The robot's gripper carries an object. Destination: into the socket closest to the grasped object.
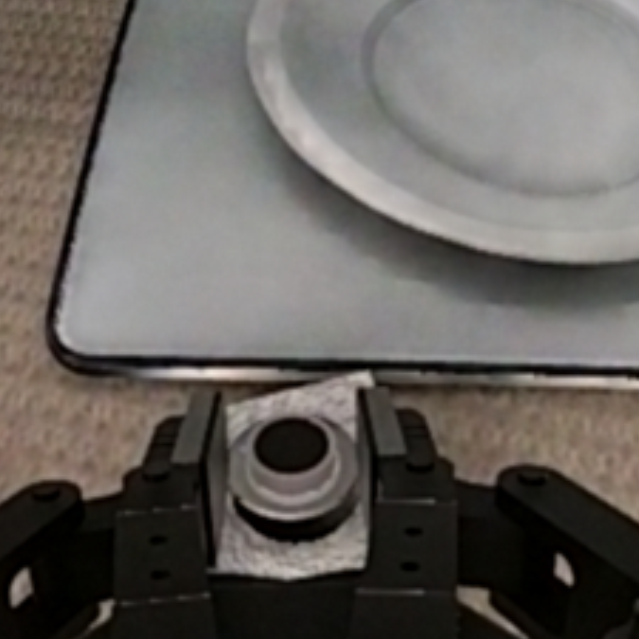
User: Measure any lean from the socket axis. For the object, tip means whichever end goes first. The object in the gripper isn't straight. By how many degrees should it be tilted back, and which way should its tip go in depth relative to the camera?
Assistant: 17°, tip away from the camera

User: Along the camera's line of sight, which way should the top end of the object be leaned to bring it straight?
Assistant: Toward the camera

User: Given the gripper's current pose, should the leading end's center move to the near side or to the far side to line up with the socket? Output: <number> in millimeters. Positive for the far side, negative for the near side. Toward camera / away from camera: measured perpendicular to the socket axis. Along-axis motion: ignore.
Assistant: 1

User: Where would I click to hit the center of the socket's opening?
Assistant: (295,479)

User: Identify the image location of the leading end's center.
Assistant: (293,477)

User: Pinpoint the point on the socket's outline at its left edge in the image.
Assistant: (228,485)

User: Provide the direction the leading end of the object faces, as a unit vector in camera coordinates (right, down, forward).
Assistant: [0.02, 0.69, 0.72]

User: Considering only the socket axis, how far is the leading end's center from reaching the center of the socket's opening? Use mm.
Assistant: 3 mm

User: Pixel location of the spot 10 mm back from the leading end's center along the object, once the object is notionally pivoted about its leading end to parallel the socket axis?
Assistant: (292,458)

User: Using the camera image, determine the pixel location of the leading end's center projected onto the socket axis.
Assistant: (295,474)

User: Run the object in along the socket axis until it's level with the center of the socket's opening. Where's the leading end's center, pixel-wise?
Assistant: (294,482)
